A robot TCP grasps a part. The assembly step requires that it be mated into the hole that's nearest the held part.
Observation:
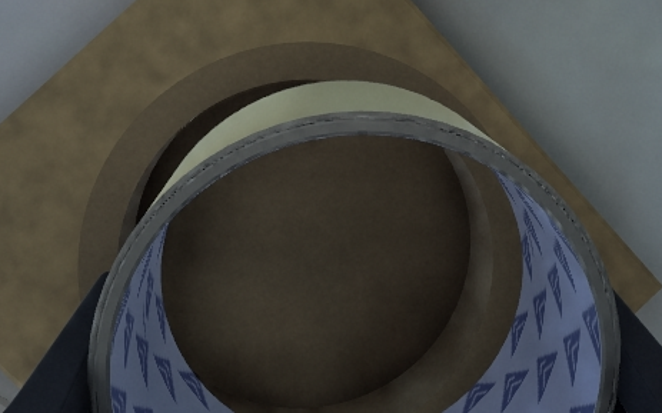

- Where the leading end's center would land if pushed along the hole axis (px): [338, 256]

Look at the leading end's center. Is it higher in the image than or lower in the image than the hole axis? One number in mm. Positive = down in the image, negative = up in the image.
-2.5

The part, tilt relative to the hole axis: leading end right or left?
Right
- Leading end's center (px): [345, 276]
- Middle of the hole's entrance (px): [309, 267]
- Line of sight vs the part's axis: 20 degrees

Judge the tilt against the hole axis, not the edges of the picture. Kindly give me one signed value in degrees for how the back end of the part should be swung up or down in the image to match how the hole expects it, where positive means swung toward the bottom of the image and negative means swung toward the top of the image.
-5°

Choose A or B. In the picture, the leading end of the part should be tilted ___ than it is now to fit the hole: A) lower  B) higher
A
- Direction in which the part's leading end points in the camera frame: [-0.08, -0.16, 0.98]
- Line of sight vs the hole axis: 15 degrees
